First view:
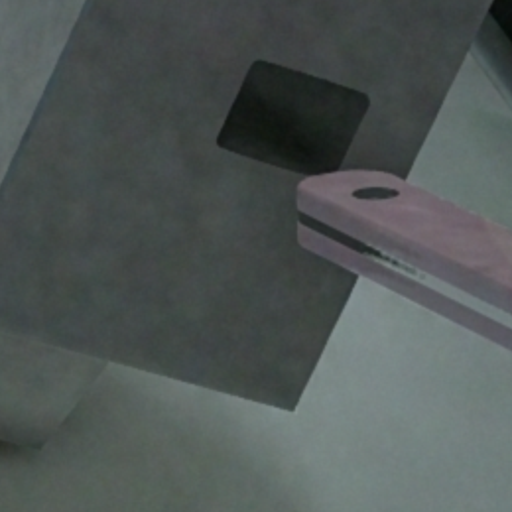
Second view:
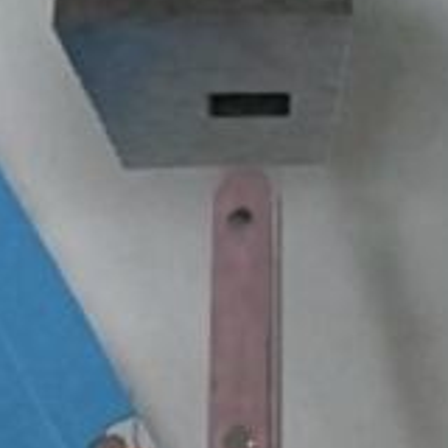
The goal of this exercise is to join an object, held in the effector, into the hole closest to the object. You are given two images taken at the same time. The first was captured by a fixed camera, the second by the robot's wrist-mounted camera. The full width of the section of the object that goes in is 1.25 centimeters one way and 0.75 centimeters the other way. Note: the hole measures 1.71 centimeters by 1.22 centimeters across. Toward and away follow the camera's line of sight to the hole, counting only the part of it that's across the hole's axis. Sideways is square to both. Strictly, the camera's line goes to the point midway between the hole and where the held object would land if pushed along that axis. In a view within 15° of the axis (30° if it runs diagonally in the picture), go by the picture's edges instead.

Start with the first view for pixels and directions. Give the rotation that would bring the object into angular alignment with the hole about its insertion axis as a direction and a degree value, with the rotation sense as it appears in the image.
clockwise 23 deg
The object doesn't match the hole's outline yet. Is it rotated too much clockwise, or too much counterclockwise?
It's rotated too much counterclockwise.
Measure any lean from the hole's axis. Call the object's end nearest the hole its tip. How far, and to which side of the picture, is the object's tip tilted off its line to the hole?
11° to the left
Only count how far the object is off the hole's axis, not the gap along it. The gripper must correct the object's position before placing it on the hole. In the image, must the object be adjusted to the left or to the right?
To the right
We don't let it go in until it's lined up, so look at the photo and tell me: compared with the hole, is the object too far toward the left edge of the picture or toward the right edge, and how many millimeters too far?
Toward the left edge, 3.3 mm
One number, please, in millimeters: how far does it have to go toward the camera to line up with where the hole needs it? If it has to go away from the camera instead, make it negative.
+1.4 mm
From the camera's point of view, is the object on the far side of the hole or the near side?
The far side
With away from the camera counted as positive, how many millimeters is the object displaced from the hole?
1.4 mm
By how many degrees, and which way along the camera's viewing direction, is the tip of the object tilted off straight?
5° away from the camera
